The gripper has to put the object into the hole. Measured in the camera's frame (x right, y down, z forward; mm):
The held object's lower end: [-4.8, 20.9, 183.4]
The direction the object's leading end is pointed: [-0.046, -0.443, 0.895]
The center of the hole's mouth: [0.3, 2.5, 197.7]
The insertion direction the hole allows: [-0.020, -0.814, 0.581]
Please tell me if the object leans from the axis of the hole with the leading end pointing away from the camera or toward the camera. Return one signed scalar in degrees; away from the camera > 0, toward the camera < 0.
28
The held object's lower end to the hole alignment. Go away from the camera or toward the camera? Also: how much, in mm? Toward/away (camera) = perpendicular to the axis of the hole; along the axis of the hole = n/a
Away, 0.9 mm
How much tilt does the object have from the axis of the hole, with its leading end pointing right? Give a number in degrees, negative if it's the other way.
-2
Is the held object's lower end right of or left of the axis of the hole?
Left
